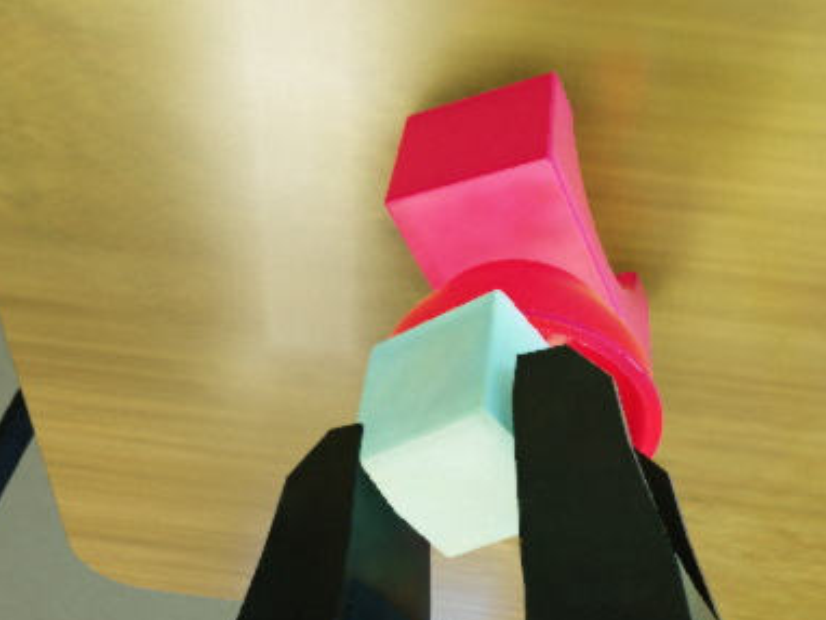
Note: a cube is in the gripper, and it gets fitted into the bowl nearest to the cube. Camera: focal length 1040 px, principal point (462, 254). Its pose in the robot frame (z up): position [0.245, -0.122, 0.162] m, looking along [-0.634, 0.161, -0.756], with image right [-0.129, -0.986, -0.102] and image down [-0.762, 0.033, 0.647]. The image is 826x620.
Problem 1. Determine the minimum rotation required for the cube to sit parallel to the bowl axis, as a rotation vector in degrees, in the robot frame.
[-1, -1, 0]
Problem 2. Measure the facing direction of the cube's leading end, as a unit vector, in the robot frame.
[-0.01, 0.02, -1.00]
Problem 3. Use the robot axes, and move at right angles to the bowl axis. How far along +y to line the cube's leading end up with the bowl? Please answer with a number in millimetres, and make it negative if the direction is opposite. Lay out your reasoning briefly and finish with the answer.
Move right ≈ 5.7 mm, along [-0.18, -0.98, 0.00]
Move to the far side ≈ 13.5 mm, along [-0.98, 0.18, 0.00]
y: 5.7 × -0.98 + 13.5 × 0.18 = -3.2 mm
Final answer: -3.2
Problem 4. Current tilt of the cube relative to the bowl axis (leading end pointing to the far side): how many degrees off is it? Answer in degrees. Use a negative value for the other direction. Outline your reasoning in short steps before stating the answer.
Leading end at (479, 365)
20 mm back along its center line: (468, 472)
If it were straight, that would be at (466, 473)
The difference has a component of 1.1 px to the near side
At about 4.62 px/mm, that's 1.1 / 4.62 = 0.2 mm
Its back end leans asin(0.2 / 20) = 1° that way, so its leading end points to the far side
Final answer: 1
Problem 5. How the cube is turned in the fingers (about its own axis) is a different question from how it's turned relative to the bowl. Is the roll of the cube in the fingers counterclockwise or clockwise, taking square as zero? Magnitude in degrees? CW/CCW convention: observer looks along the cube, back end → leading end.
counterclockwise, 12 degrees
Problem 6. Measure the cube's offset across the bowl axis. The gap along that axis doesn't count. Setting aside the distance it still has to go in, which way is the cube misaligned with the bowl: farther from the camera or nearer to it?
Nearer
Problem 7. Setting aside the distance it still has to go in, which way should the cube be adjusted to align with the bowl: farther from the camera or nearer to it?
Farther
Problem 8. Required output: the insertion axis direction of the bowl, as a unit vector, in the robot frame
[0.00, 0.00, -1.00]
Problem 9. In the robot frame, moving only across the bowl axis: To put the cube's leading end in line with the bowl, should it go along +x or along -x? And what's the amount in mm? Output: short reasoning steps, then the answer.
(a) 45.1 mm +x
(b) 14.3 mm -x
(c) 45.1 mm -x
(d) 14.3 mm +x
Move right ≈ 5.7 mm, along [-0.18, -0.98, 0.00]
Move to the far side ≈ 13.5 mm, along [-0.98, 0.18, 0.00]
x: 5.7 × -0.18 + 13.5 × -0.98 = -14.3 mm
Final answer: b
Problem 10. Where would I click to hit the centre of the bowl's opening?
(510, 423)
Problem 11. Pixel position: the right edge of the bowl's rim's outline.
(645, 438)
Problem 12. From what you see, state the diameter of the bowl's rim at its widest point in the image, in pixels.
270 px
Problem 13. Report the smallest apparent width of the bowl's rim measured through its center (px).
176 px
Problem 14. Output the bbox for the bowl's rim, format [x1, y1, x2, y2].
[377, 327, 646, 505]
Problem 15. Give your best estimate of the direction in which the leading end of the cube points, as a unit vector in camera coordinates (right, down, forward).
[0.09, -0.64, 0.76]
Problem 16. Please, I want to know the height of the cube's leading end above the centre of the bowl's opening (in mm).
0.8 mm
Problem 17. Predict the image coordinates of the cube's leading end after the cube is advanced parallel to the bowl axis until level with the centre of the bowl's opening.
(480, 361)
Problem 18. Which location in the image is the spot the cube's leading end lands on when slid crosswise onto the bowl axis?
(510, 427)
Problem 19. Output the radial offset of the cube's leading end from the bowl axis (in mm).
14.6 mm
